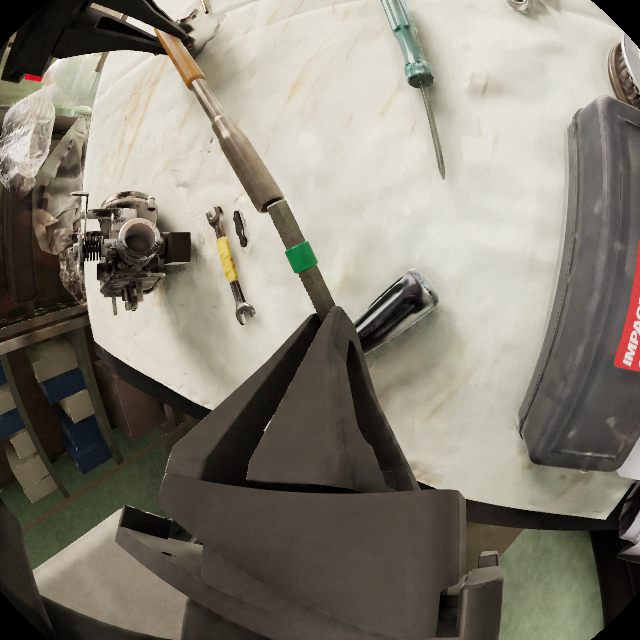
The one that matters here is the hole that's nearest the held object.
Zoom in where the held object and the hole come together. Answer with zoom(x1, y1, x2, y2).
zoom(220, 170, 330, 280)
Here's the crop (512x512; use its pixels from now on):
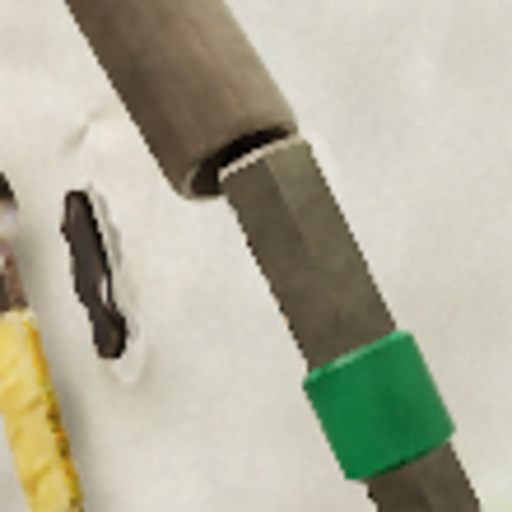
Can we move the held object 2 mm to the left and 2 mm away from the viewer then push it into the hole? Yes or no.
No. Tilt the held object's rear end 5 deg to the right and 14 deg toward the viewer, pivoting on its leading end. Then make that move, and push it straight in.
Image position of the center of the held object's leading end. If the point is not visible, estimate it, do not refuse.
(259, 156)
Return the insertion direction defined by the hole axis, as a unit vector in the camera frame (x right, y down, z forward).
[-0.50, -0.86, -0.03]
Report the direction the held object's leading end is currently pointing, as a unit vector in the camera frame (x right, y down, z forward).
[-0.42, -0.87, -0.27]
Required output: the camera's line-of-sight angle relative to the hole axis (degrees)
67 deg
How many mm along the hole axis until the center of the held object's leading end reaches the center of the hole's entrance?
1 mm
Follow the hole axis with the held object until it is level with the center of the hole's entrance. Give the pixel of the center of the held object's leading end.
(252, 144)
